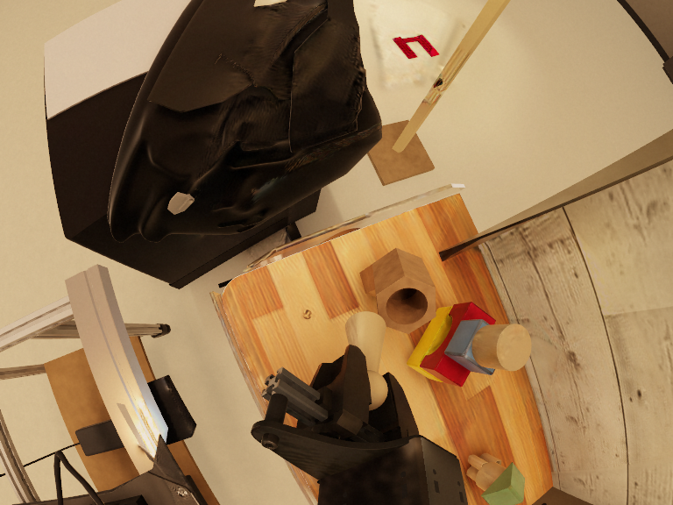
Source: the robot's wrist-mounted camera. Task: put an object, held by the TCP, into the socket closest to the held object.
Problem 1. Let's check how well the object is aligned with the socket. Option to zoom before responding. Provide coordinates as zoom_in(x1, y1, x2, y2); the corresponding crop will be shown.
zoom_in(300, 210, 540, 450)
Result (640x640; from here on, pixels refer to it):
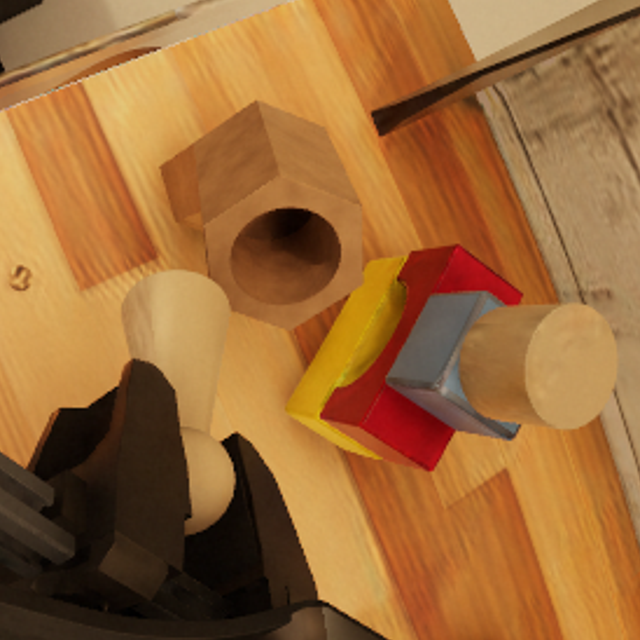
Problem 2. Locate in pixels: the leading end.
(175,312)
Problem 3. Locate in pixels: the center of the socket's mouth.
(285,257)
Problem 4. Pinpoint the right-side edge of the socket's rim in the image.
(341,248)
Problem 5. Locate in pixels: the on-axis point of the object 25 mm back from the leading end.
(177,390)
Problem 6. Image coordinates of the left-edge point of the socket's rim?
(230,266)
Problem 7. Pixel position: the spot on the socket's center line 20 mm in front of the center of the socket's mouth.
(297,304)
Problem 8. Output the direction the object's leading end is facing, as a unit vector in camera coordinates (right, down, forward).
[0.06, -0.43, 0.90]
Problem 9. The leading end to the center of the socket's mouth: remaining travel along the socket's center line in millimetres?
15.6 mm
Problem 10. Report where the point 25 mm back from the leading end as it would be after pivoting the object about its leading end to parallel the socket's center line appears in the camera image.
(177,382)
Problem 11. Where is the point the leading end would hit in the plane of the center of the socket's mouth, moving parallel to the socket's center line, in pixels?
(174,276)
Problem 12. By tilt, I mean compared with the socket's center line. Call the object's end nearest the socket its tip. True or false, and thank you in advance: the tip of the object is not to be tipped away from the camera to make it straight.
False
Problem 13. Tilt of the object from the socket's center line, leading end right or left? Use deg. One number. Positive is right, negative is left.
1
